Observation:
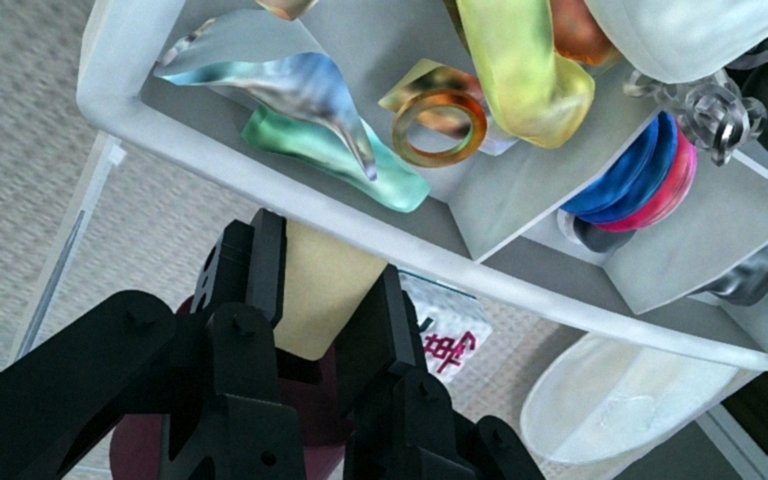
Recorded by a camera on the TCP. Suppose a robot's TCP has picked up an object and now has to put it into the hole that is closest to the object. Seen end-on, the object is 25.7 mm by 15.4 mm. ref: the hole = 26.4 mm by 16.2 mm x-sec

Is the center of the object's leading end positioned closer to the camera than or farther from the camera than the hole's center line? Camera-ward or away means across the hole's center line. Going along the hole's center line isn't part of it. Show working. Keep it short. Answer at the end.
Leading end at (276, 331), hole at (279, 357)
Gap along the axis ≈ 13.5 mm
Pushed straight in, it lands at (254, 367)
Its miss has a component of 21.9 px closer to the camera
Scale that way ≈ 2.24 px/mm
Offset = 21.9 / 2.24 = 9.8 mm
Final answer: Closer
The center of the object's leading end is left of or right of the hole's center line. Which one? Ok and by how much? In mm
Left, 4.5 mm
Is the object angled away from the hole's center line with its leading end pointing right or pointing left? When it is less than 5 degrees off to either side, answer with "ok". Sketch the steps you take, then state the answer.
Leading end at (276, 331)
30 mm back along its center line: (333, 244)
If it were straight, that would be at (331, 243)
The difference has a component of 2.3 px right
At about 4.12 px/mm, that's 2.3 / 4.12 = 0.6 mm
Its rear end leans asin(0.6 / 30) = 1° that way, so its leading end points left
Final answer: ok
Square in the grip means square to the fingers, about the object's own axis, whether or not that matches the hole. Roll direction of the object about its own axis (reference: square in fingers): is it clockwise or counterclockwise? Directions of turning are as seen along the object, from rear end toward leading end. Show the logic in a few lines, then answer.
Across its leading end, its midline runs from (232, 314) to (318, 347)
Square in the fingers, that would run from (232, 315) to (318, 346)
So it's rolled about 2° clockwise
Final answer: Clockwise
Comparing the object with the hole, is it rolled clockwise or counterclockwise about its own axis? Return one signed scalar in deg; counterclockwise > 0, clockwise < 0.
-9
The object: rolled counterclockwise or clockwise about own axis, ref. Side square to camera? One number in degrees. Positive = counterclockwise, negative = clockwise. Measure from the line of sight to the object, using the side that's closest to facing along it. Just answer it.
19
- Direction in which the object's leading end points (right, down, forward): [-0.52, 0.76, 0.39]
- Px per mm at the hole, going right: 3.5
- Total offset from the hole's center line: 10.7 mm
